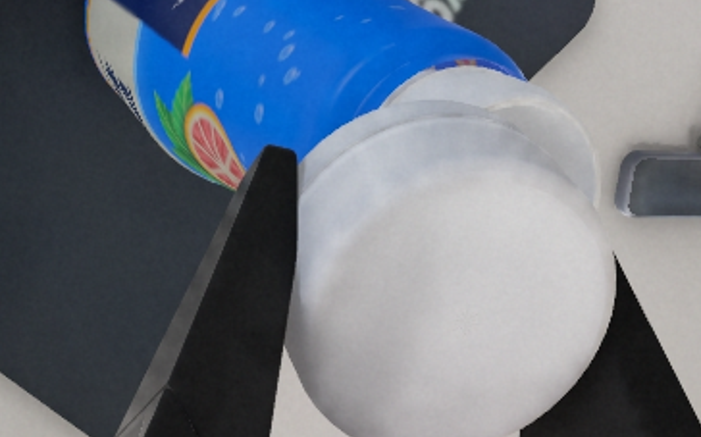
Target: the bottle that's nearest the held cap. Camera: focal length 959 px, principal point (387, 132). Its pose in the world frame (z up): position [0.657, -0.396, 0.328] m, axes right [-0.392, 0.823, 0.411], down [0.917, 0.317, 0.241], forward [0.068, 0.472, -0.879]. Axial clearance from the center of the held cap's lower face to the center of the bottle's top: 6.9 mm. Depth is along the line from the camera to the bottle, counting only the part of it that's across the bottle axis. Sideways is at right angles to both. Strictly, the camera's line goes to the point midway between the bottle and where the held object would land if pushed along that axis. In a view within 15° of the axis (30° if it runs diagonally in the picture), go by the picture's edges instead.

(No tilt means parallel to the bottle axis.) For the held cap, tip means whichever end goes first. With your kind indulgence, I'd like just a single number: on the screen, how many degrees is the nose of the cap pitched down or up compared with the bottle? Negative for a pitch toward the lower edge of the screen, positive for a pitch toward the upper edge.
+10°
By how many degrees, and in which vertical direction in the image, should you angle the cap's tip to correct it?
10° down
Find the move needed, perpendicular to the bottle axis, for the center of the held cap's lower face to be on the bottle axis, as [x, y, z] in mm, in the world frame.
[-8.8, 17.1, 0.0]
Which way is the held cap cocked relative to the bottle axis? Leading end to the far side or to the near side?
far side
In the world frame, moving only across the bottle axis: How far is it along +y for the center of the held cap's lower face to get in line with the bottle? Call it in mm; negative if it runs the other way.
17.1
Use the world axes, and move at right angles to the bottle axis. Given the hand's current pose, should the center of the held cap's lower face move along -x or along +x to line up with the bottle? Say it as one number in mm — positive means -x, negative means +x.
8.8
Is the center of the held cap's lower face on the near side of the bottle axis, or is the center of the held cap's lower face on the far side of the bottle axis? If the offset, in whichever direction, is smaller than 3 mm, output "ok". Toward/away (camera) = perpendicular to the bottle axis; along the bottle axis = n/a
near side
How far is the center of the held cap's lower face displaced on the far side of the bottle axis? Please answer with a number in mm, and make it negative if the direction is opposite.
-14.9
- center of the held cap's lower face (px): (413, 241)
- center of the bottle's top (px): (510, 201)
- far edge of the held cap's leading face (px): (517, 308)
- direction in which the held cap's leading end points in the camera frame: [-0.27, -0.36, 0.89]
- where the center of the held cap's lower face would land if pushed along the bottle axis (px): (392, 224)
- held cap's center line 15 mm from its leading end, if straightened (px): (468, 283)
